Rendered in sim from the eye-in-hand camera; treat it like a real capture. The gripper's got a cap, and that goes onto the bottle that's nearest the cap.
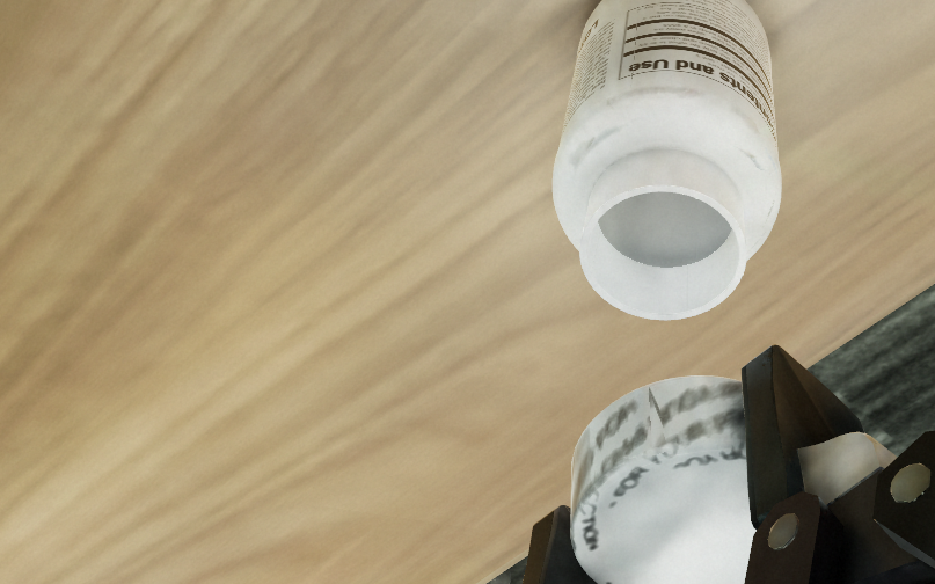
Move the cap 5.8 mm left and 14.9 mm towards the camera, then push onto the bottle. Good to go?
Not yet. Tilt the cap's tail end 6° left, pivoting on its leading end. Then make that move, and push it straight on.
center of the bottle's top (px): [663, 256]
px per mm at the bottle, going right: 5.4
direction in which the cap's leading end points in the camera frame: [-0.10, -0.59, 0.80]
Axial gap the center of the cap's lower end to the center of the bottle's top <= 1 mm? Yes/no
no
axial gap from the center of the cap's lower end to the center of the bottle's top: 36.0 mm
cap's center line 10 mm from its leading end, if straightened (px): [688, 501]
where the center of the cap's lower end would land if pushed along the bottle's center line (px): [691, 319]
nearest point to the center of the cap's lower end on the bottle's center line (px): [656, 389]
